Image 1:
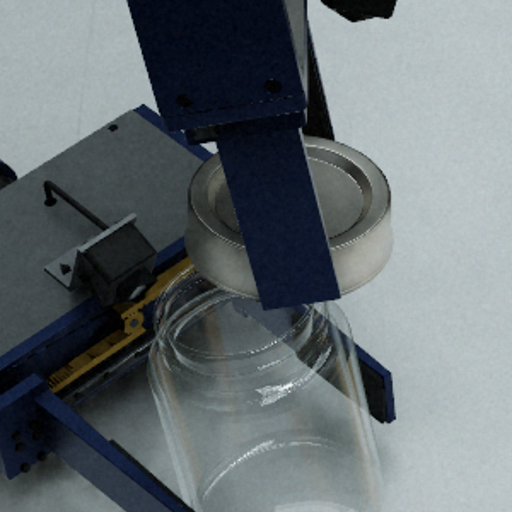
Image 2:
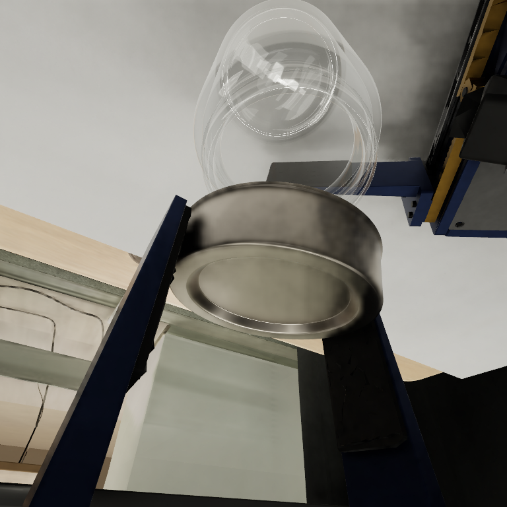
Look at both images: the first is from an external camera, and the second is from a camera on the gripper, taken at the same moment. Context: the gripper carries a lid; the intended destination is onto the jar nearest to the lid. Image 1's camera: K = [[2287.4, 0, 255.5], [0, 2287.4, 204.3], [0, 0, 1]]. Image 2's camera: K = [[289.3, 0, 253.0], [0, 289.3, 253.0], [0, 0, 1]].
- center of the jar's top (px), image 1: (236, 300)
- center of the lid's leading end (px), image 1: (288, 238)
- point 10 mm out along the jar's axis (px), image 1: (230, 278)
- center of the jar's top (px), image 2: (287, 176)
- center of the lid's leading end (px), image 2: (276, 254)
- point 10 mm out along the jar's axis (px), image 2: (288, 193)
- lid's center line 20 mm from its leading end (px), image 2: (270, 303)
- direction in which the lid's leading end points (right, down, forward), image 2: [0.15, -0.82, 0.55]
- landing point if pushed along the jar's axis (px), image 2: (275, 227)
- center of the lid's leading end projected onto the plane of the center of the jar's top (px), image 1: (296, 272)
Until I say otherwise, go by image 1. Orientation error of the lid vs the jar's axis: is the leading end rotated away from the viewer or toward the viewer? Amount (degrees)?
away, 2 deg
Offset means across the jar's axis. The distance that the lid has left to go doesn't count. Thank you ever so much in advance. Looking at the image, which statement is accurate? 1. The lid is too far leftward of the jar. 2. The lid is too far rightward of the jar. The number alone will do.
2
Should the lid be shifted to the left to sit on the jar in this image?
Yes
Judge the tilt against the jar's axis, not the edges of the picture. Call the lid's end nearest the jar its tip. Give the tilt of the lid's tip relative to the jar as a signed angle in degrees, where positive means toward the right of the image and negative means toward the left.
-11°
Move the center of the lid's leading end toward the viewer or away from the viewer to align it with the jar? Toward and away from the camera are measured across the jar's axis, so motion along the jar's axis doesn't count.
toward
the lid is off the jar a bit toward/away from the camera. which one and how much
away, 7.1 mm
